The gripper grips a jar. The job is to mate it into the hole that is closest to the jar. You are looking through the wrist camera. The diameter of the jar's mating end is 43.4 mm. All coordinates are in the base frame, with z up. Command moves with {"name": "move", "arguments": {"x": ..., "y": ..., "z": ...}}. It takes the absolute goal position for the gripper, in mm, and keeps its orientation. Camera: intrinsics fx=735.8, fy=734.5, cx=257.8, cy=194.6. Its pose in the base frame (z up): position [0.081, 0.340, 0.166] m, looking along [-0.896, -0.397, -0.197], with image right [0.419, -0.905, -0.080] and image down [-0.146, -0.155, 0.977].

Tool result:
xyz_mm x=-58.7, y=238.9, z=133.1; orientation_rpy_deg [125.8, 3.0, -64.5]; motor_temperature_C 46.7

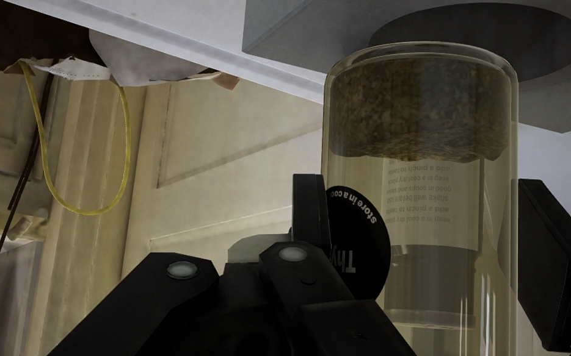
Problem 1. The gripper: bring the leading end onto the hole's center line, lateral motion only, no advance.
{"name": "move", "arguments": {"x": -49.7, "y": 231.1, "z": 133.1}}
